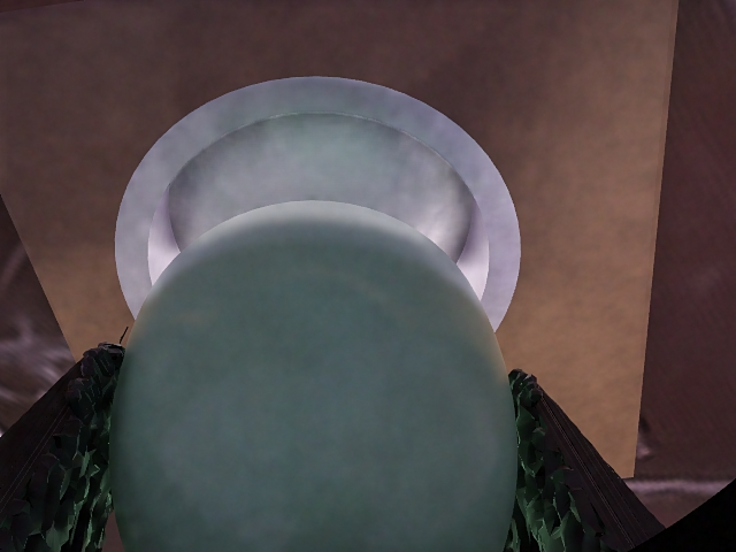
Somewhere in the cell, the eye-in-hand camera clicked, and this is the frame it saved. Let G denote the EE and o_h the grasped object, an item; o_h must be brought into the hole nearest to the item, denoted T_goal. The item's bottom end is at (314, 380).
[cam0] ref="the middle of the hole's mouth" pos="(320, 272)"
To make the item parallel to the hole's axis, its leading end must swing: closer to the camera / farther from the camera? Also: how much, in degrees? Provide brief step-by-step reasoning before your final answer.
If it were straight, the item would be seen about 42° from end-on
It's seen about 24° from end-on
Its rear end leans 42 - 24 = 18° closer to the camera, so its leading end points farther from the camera
Answer: closer, 18 degrees
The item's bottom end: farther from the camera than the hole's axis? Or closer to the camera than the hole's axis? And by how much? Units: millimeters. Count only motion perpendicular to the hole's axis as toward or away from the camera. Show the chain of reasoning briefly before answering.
Leading end at (314, 380), hole at (320, 272)
Gap along the axis ≈ 27.1 mm
Pushed straight in, it lands at (317, 287)
Its miss has a component of 15.7 px farther from the camera
Scale that way ≈ 4.25 px/mm
Offset = 15.7 / 4.25 = 3.7 mm
Answer: farther, 3.7 mm
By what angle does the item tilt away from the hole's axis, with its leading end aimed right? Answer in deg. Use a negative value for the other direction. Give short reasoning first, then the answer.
Leading end at (314, 380)
30 mm back along its center line: (317, 475)
If it were straight, that would be at (309, 529)
The difference has a component of 6.8 px right
At about 7.6 px/mm, that's 6.8 / 7.6 = 0.9 mm
Its rear end leans asin(0.9 / 30) = 2° that way, so its leading end points left
Answer: -2
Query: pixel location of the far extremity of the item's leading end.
(311, 537)
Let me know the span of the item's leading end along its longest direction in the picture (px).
365 px
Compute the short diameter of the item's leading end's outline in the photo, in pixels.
335 px
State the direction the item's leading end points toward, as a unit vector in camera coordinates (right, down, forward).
[-0.08, -0.28, 0.96]
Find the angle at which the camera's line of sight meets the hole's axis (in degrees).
33 degrees
